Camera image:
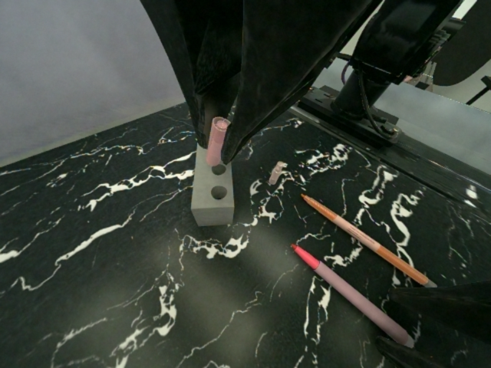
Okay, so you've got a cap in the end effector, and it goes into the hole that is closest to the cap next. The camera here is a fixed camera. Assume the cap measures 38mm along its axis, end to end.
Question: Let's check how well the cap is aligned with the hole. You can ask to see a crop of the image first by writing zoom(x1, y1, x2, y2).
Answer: zoom(150, 110, 250, 210)
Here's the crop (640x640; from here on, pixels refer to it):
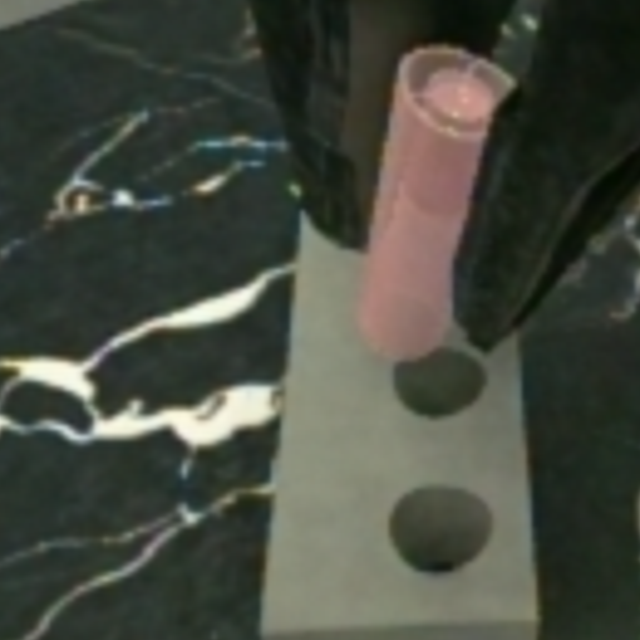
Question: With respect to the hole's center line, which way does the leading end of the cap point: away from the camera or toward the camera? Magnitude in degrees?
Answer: Away, 7 deg
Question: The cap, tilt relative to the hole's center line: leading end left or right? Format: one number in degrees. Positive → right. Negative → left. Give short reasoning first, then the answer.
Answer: Leading end at [401, 323]
30 mm back along its center line: [445, 155]
If it were straight, that would be at [382, 128]
The difference has a component of 60.8 px right
At about 9.66 px/mm, that's 60.8 / 9.66 = 6.3 mm
Its top leans asin(6.3 / 30) = 12° that way, so its leading end points left
Answer: -12
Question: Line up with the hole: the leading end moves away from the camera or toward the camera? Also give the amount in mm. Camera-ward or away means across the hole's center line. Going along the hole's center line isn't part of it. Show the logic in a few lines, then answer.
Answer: Leading end at [401, 323], hole at [438, 380]
Gap along the axis ≈ 19.5 mm
Pushed straight in, it lands at [409, 413]
Its miss has a component of 31.7 px toward the camera
Scale that way ≈ 5.16 px/mm
Offset = 31.7 / 5.16 = 6.1 mm
Answer: Away, 6.1 mm
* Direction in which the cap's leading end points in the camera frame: [-0.34, 0.47, 0.82]
